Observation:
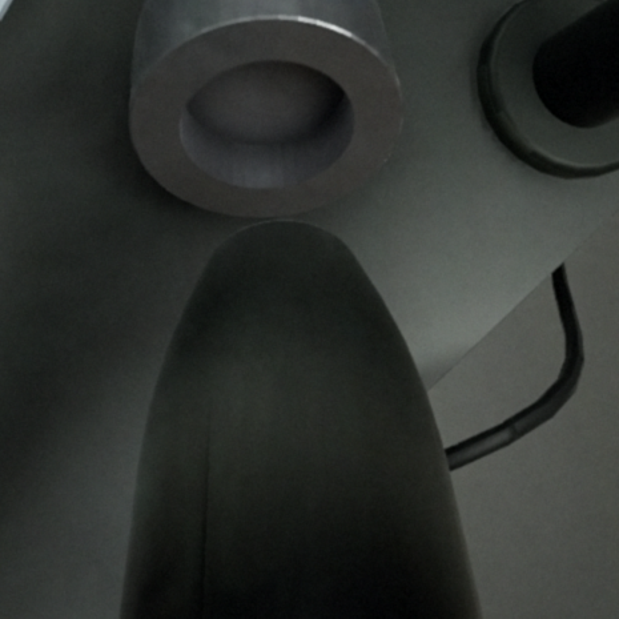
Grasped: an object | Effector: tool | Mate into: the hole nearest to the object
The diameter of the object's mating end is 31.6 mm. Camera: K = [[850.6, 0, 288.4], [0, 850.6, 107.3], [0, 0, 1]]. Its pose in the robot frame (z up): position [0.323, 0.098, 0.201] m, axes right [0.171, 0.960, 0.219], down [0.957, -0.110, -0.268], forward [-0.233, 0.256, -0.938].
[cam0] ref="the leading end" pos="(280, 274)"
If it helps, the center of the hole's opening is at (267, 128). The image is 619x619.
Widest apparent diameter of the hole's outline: 176 px
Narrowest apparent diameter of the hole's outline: 127 px
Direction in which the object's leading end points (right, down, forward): [-0.05, -0.52, 0.85]
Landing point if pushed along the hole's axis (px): (268, 128)
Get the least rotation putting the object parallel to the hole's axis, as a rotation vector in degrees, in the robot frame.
[0, 10, 3]
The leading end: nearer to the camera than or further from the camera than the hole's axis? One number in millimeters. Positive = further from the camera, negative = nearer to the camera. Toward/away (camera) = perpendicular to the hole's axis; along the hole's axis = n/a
0
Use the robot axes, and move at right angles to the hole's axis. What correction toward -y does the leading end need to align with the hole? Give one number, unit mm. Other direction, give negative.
0
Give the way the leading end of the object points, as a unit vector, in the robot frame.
[-0.71, 0.23, -0.67]
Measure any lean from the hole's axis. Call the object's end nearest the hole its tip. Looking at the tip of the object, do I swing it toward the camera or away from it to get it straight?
Toward
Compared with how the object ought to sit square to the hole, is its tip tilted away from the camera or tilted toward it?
Away from the camera
